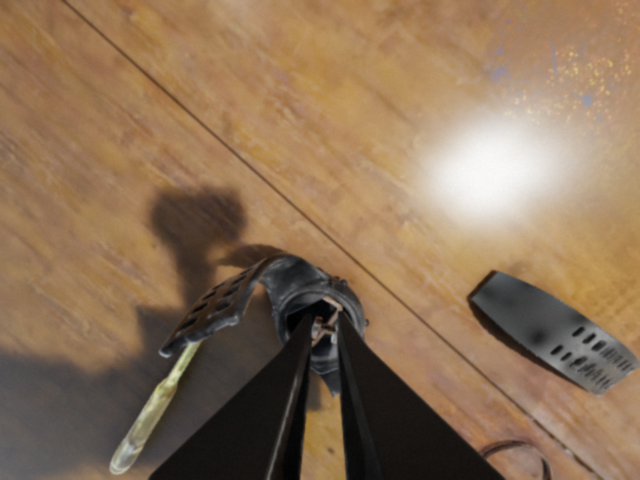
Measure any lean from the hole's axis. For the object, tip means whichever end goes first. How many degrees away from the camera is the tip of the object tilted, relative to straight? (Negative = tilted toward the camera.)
-21°

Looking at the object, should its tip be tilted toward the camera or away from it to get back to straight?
away

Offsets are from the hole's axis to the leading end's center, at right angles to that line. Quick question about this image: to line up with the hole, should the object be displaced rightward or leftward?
It should be displaced leftward.

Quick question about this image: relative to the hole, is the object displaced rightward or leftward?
It's displaced rightward.

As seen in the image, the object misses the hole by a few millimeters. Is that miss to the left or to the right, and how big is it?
To the right, 4.3 mm

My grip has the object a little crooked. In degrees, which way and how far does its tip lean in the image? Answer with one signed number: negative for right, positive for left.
8°

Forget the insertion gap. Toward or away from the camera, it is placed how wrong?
Too much toward the camera

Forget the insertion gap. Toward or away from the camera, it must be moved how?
Away from the camera
